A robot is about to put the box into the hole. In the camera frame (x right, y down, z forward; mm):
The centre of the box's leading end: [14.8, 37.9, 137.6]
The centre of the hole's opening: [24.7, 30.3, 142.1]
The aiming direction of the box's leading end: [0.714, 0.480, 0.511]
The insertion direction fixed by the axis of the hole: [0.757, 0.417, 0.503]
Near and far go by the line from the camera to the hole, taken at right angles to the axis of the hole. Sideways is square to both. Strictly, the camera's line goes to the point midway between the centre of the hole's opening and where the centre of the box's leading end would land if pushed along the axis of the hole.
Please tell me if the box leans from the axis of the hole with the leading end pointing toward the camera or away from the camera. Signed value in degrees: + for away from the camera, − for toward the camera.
1
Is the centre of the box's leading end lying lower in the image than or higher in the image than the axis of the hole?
Lower
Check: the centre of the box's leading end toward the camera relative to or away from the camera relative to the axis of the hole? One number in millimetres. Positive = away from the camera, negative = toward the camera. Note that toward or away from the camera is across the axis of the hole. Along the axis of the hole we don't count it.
0.9
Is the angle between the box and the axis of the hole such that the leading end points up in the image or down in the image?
Down
